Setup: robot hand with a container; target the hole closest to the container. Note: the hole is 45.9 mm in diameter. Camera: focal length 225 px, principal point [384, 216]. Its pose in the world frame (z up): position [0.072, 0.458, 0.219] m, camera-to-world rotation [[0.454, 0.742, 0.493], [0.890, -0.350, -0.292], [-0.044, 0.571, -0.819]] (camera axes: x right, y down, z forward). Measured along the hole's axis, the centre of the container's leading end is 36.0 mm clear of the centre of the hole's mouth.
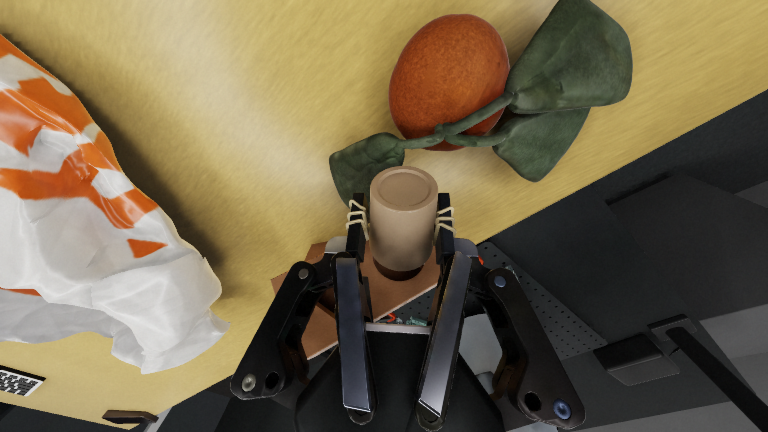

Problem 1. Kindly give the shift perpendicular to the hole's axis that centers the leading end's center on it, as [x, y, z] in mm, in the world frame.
[-0.9, 0.4, -1.7]
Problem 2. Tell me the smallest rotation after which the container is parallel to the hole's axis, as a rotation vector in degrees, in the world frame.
[6, 13, -1]
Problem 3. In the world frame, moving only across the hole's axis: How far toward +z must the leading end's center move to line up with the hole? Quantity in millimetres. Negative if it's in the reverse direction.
-1.7
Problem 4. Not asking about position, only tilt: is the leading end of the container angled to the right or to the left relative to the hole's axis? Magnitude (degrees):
3° right
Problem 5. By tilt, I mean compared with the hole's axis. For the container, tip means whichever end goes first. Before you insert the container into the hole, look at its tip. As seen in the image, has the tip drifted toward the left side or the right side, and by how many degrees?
The right side, 3 degrees
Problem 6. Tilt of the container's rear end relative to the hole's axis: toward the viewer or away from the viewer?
Away
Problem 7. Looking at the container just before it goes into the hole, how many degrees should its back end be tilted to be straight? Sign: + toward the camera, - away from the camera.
+14°
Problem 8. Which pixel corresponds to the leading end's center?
[400, 242]
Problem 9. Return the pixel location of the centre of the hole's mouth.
[398, 253]
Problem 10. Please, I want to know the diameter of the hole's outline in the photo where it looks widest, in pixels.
54
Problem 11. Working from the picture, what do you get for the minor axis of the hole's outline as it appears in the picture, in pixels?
51
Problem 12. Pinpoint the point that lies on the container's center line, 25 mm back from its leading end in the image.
[402, 220]
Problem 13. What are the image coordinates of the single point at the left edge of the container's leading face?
[369, 238]
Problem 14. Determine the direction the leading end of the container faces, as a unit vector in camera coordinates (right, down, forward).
[0.03, 0.64, 0.76]
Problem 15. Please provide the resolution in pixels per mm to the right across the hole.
1.2
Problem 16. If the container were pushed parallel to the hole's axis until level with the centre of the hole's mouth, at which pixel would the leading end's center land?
[399, 256]
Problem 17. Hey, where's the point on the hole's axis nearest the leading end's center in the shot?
[400, 239]
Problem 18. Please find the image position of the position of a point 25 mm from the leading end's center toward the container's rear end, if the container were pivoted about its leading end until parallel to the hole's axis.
[402, 229]
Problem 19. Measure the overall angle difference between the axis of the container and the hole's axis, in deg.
14
